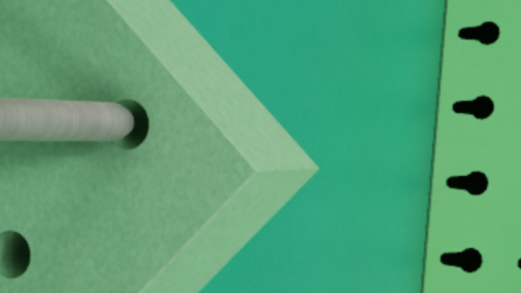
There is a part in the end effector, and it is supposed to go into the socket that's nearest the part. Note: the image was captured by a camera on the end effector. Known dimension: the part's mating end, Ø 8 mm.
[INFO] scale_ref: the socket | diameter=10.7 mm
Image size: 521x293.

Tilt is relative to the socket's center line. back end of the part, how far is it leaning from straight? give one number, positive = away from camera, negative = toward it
+9°
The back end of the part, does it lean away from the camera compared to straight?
Yes
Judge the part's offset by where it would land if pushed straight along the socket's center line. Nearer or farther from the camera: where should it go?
farther
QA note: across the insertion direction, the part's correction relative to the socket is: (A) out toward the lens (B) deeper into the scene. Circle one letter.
B
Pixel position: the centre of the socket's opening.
[126, 124]
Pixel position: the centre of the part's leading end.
[124, 122]
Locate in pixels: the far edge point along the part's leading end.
[111, 121]
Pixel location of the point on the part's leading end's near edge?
[136, 122]
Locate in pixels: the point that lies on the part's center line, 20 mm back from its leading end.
[59, 120]
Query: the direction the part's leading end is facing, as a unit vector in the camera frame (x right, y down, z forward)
[0.52, -0.03, 0.85]
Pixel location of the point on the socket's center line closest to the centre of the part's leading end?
[121, 124]
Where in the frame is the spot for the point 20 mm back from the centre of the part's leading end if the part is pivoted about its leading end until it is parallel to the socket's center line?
[72, 120]
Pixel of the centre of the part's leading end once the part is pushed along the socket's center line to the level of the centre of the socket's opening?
[129, 122]
